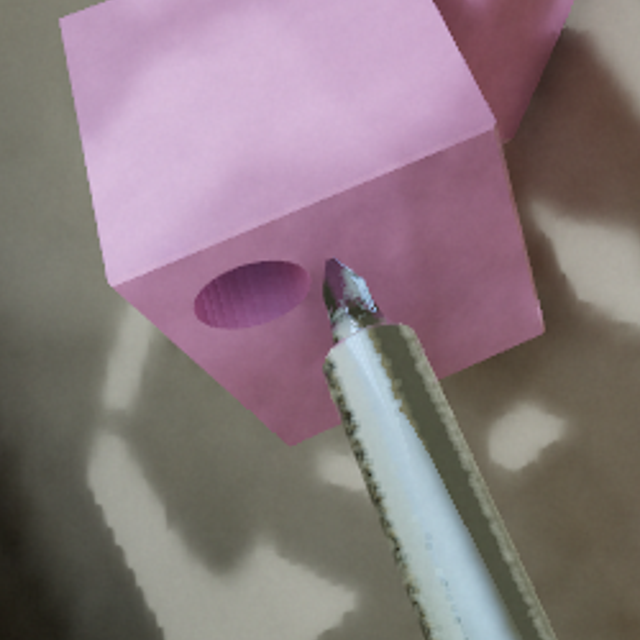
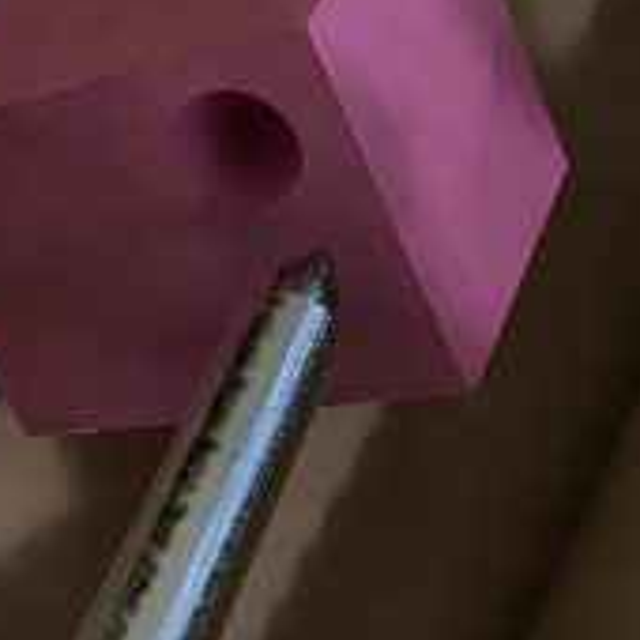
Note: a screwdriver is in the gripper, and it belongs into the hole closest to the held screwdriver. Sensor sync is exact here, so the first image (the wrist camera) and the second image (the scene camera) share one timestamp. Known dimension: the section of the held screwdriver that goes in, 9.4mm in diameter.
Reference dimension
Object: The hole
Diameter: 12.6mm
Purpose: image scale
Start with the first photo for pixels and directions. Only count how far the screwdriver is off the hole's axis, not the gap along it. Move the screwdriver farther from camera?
Yes
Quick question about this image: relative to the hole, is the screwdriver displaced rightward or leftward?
It's displaced rightward.
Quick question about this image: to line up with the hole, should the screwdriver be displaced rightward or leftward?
It should be displaced leftward.
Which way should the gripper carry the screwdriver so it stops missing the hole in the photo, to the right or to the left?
It should carry it to the left.
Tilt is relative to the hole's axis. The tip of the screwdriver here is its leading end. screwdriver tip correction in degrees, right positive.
3
